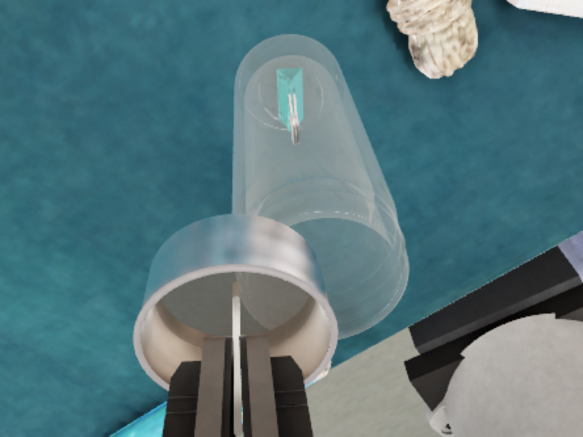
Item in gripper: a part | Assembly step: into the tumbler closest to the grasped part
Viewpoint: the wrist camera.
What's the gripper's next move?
Tilt the part's rear end 2 degrees towards the camera, pivoting on its leading end. Shift the part 27.3 mm right and 33.8 mm away from the camera. Then slide it straight in.
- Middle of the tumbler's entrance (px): (323, 281)
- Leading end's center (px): (235, 282)
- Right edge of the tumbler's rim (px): (400, 273)
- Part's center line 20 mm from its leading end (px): (236, 337)
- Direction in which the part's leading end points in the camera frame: [-0.06, -0.55, 0.83]
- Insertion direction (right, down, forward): [-0.04, -0.52, 0.85]
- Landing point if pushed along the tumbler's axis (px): (236, 210)
